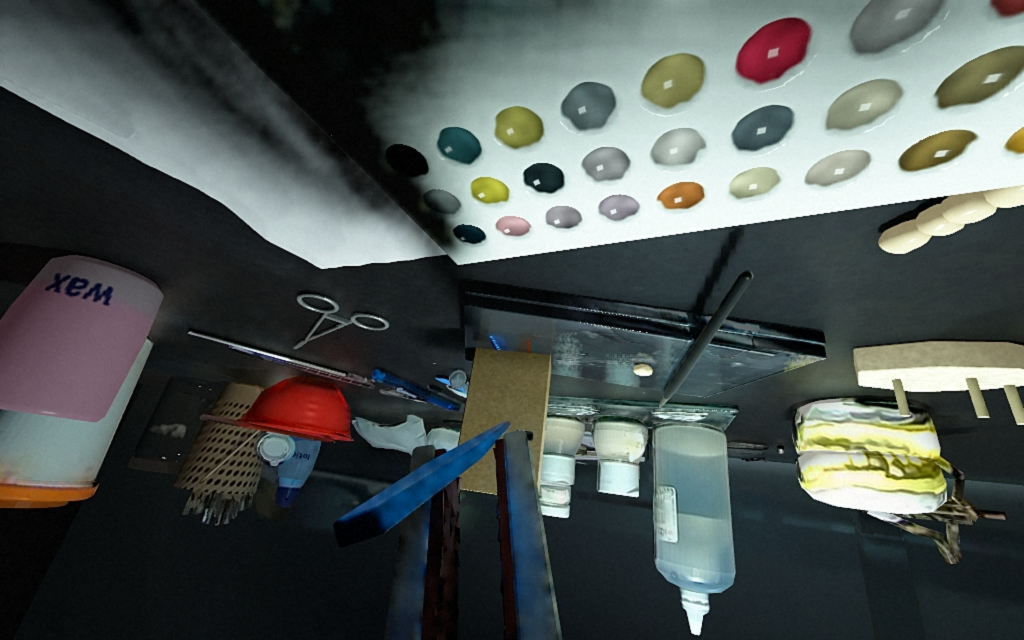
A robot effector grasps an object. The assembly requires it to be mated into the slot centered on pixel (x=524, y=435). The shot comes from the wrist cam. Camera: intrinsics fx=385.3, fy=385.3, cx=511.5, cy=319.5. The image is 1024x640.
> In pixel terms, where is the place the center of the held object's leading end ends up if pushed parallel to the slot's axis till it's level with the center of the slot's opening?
(507, 429)
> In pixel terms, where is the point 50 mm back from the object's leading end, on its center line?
(487, 436)
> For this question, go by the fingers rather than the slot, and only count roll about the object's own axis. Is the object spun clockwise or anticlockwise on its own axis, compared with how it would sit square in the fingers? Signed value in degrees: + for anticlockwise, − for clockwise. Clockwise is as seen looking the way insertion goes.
11.9
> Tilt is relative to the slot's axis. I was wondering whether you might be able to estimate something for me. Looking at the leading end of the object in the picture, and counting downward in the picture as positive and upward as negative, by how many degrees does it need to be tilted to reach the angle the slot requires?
+12.1°
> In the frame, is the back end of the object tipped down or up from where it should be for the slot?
down
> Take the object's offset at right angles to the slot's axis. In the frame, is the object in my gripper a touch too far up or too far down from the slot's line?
up
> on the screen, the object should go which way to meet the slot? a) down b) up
a
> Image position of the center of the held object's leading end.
(504, 425)
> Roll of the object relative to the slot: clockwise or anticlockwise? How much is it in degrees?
anticlockwise, 27.4°
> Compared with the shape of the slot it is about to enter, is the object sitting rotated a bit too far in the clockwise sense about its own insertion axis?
No
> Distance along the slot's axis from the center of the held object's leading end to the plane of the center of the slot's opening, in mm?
Hard to tell from nearly end-on: probably 4 to 23 mm. A look from the side would settle it.
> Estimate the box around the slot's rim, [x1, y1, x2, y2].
[514, 429, 533, 440]
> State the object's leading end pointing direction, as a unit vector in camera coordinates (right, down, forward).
[0.08, 0.20, 0.98]
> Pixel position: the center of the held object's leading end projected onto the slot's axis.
(521, 431)
